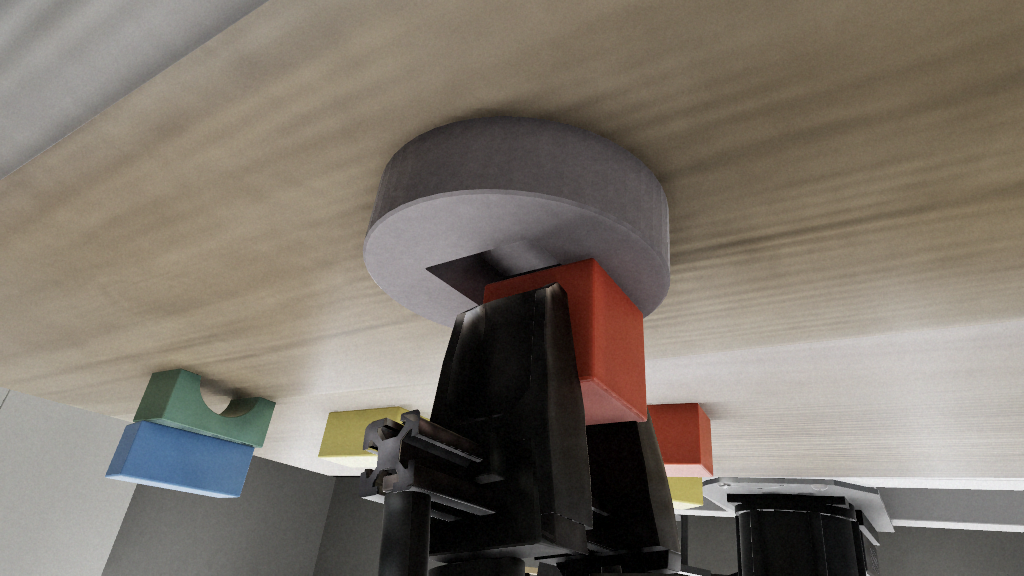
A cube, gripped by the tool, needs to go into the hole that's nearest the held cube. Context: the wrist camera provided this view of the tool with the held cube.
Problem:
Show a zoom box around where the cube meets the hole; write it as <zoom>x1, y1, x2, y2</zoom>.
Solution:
<zoom>270, 40, 780, 550</zoom>
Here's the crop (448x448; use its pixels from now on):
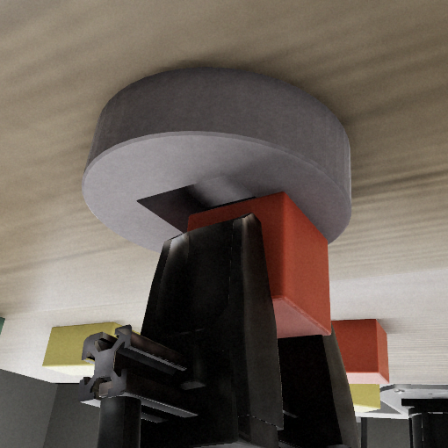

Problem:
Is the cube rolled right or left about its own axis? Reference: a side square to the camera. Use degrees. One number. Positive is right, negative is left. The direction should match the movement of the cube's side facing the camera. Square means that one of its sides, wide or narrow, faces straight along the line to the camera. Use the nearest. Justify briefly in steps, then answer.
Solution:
Across its leading end, its midline runs from [216, 236] to [308, 216]
Square to the camera, that would run from [208, 225] to [312, 228]
So it's rolled about 29° left
=> -29

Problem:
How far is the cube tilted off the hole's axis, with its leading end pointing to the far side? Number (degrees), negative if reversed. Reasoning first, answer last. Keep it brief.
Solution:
Leading end at [259, 227]
10 mm back along its center line: [258, 259]
If it were straight, that would be at [257, 260]
The difference has a component of 0.4 px to the near side
At about 1.47 px/mm, that's 0.4 / 1.47 = 0.3 mm
Its back end leans asin(0.3 / 10) = 2° that way, so its leading end points to the far side
=> 2

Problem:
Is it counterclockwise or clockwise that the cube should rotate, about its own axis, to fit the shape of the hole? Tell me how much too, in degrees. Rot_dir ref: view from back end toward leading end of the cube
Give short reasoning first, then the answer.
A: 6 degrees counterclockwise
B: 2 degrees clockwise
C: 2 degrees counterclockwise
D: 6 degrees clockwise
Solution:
Across its leading end, its midline runs from [216, 236] to [308, 216]
Matched to the hole, that would run from [217, 237] to [307, 215]
So it's rolled about 2° clockwise
=> C

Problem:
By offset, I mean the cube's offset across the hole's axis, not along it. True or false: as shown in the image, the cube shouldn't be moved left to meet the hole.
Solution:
False

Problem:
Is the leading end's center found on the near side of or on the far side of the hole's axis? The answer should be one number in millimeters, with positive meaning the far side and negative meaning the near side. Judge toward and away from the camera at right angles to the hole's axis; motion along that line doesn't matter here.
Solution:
3.4

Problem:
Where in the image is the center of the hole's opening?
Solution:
[214, 215]

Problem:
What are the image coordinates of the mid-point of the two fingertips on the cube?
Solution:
[247, 254]

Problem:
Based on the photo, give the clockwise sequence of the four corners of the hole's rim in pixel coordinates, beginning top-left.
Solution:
[135, 200], [230, 173], [290, 229], [202, 246]

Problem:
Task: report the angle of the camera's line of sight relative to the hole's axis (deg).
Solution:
62

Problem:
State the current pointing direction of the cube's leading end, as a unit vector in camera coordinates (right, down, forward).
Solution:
[0.07, -0.87, 0.49]

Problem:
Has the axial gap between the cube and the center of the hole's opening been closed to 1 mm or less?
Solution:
Yes

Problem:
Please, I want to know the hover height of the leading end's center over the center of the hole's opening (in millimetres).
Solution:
0.7

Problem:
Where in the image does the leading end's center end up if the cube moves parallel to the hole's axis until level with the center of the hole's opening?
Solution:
[259, 224]

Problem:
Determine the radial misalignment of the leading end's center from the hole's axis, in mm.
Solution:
13.3
